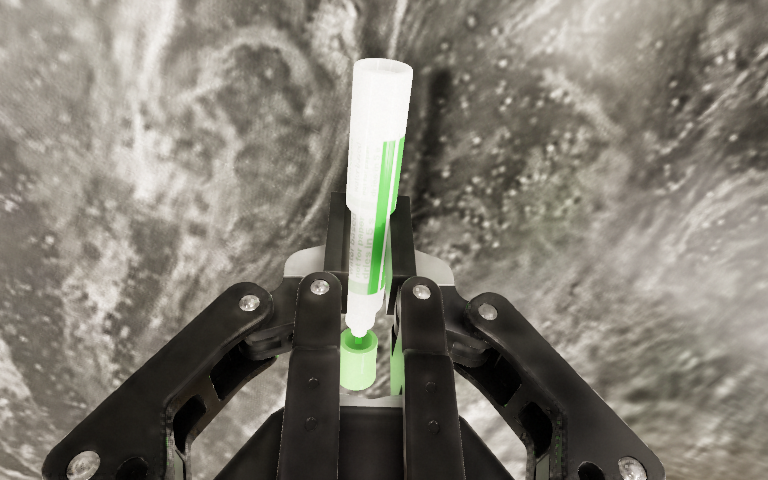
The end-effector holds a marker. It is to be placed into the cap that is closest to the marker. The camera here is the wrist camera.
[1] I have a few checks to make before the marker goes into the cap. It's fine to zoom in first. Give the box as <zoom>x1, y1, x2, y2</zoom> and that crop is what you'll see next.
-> <zoom>310, 280, 430, 400</zoom>
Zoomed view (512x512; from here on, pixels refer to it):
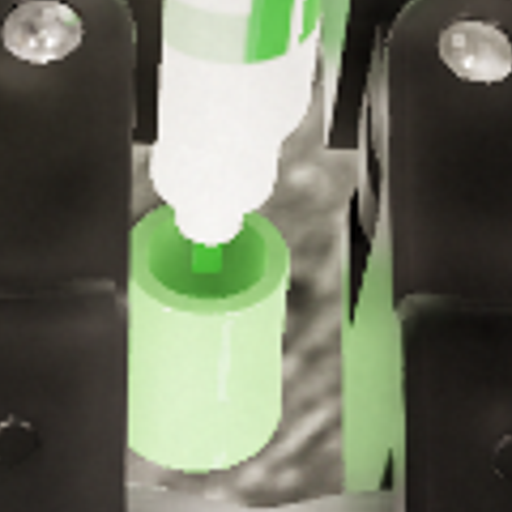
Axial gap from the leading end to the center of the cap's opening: 1.5 mm
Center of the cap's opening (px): (207, 254)
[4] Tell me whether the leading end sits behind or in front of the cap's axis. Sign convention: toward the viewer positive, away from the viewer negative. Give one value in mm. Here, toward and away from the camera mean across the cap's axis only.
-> 2.5
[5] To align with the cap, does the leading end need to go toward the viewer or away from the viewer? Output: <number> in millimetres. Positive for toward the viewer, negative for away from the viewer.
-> -2.5
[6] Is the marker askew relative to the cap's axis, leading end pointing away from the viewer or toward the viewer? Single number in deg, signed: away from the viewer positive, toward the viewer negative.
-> 5
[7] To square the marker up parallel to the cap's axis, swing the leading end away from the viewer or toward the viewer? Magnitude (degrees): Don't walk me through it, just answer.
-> 5° toward
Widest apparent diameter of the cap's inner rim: 124 px
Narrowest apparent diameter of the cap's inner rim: 88 px
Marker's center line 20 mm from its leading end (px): (218, 120)
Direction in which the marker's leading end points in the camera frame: [-0.10, 0.80, 0.59]
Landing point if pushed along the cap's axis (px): (204, 271)
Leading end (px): (205, 261)
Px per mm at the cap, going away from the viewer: 6.9
